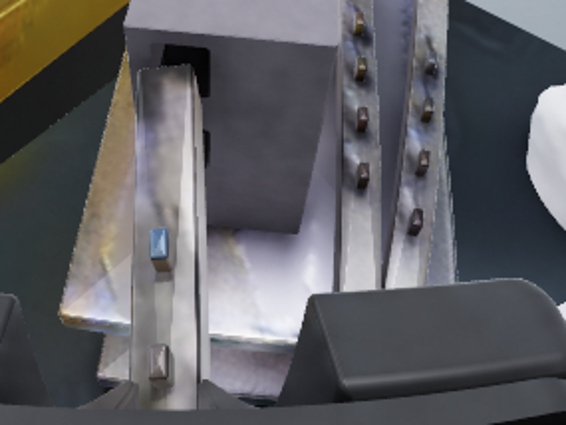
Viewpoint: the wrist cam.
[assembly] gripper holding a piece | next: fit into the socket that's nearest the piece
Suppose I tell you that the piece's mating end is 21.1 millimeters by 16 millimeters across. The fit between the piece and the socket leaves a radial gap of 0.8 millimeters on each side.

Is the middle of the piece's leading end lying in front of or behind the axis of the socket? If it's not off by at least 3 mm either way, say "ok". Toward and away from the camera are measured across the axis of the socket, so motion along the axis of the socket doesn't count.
ok

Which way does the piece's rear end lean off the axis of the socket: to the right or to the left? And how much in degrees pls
right, 10 degrees

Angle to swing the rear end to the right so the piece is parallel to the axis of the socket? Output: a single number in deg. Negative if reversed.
-10

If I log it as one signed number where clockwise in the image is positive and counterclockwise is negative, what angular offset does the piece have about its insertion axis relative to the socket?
-7°

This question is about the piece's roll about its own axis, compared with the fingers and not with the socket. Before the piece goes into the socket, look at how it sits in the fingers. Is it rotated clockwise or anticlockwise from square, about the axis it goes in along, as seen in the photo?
It's rotated anticlockwise from square.

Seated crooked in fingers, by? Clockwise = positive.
-9°

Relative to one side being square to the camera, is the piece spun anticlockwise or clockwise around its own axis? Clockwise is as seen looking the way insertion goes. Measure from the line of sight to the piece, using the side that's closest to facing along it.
anticlockwise

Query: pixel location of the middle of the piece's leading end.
(170, 87)

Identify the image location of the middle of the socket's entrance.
(180, 71)

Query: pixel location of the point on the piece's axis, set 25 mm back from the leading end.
(170, 159)

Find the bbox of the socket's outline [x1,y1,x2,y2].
[149, 42, 210, 98]

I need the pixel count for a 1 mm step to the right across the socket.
3.3

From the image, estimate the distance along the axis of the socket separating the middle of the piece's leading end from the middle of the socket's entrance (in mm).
6.4 mm

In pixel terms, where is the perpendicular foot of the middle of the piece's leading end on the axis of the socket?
(177, 87)

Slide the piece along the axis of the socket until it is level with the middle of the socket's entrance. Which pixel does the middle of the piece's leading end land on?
(174, 71)
